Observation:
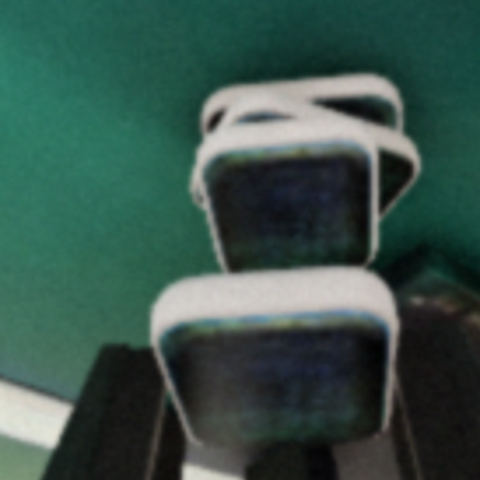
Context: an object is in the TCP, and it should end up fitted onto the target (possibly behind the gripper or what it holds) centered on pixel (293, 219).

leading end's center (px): (278, 331)
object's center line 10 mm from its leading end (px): (281, 387)
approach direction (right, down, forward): [-0.03, -0.65, 0.76]
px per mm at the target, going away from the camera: 2.9
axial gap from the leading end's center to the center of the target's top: 31 mm
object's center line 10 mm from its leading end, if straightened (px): (281, 387)
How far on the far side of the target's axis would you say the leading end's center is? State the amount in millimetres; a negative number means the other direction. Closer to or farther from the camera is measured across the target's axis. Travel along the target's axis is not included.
-8
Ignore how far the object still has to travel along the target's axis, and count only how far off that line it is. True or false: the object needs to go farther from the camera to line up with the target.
True
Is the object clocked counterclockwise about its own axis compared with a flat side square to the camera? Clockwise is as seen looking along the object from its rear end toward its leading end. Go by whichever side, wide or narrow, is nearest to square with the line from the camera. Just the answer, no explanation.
yes
